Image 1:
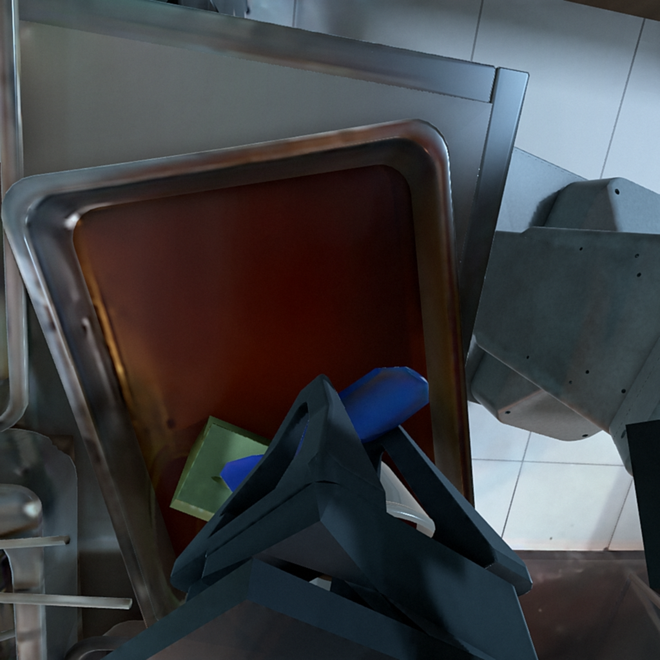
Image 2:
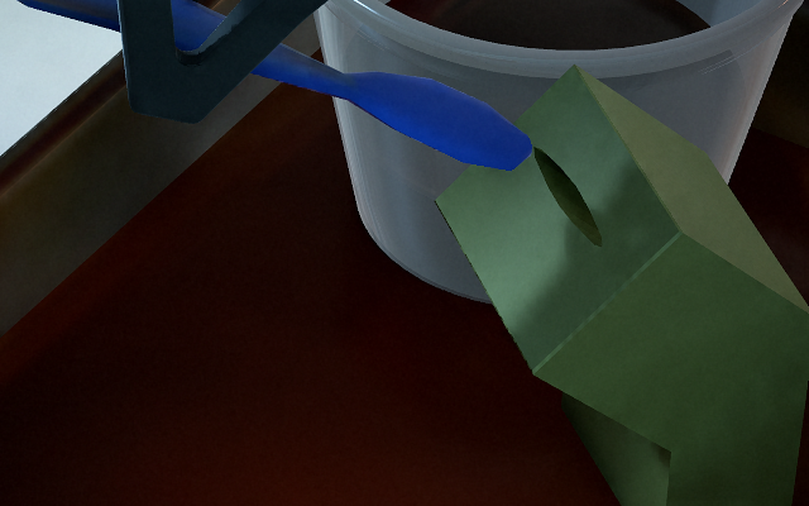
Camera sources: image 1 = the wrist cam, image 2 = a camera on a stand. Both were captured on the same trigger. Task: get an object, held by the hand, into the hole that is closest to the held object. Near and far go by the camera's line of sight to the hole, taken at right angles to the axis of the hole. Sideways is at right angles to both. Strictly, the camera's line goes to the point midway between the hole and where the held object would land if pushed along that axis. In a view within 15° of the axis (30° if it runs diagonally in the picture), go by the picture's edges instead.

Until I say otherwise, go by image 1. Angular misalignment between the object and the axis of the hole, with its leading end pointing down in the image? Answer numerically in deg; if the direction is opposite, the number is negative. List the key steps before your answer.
Leading end at (236, 490)
50 mm back along its center line: (295, 454)
If it were straight, that would be at (259, 477)
The difference has a component of 26.1 px up in the image
At about 2.44 px/mm, that's 26.1 / 2.44 = 10.7 mm
Its tail end leans asin(10.7 / 50) = 12° that way, so its leading end points down in the image
So: 12

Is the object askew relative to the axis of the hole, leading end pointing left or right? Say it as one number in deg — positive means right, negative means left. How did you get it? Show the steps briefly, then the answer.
Leading end at (236, 490)
50 mm back along its center line: (295, 454)
If it were straight, that would be at (259, 477)
The difference has a component of 36.3 px right
At about 2.28 px/mm, that's 36.3 / 2.28 = 15.9 mm
Its tail end leans asin(15.9 / 50) = 19° that way, so its leading end points left
So: -19

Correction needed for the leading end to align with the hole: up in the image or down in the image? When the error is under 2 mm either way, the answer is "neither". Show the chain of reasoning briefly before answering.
Leading end at (236, 490), hole at (240, 487)
Gap along the axis ≈ 25.2 mm
Pushed straight in, it lands at (227, 495)
Its miss has a component of 8.7 px down in the image
Scale that way ≈ 1.9 px/mm
Offset = 8.7 / 1.9 = 4.6 mm
So: up
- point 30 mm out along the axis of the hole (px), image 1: (252, 480)
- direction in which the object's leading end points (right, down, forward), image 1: [-0.65, 0.53, 0.55]
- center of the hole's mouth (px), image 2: (567, 196)
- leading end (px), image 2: (526, 145)
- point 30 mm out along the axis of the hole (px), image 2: (482, 142)
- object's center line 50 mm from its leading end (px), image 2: (315, 71)
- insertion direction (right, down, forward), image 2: [0.63, 0.36, 0.69]
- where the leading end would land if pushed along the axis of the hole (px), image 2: (597, 190)

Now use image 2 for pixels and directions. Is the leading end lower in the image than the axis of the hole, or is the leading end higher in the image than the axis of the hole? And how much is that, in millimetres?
higher, 4.4 mm

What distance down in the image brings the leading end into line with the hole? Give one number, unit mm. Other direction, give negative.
4.4
